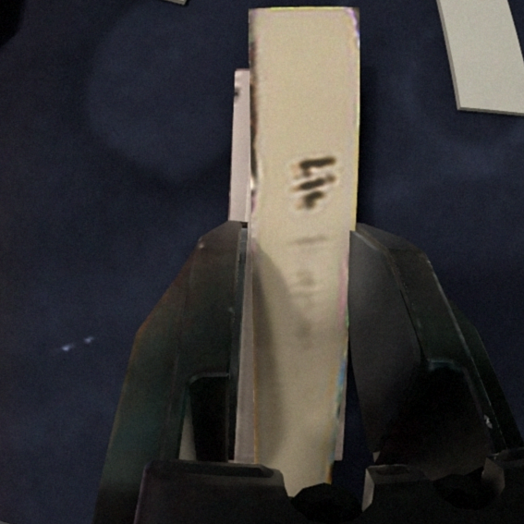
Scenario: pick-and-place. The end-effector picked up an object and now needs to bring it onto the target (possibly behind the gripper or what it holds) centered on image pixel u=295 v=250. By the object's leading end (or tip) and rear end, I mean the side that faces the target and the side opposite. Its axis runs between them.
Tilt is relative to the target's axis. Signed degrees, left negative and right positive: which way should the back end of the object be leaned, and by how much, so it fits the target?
+3°
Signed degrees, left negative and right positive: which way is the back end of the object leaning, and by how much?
-3°
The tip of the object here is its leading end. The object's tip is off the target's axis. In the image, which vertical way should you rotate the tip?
Down
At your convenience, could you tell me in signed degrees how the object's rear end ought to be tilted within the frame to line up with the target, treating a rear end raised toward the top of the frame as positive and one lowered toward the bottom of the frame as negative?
+2°
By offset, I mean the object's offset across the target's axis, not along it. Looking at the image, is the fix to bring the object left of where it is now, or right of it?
The fix is to bring it right.
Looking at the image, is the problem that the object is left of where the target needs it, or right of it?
It's left of it.
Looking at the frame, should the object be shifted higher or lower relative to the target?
Higher
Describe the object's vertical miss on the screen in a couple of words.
Too far down
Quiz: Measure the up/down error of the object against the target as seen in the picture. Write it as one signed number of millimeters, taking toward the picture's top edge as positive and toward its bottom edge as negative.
-1 mm
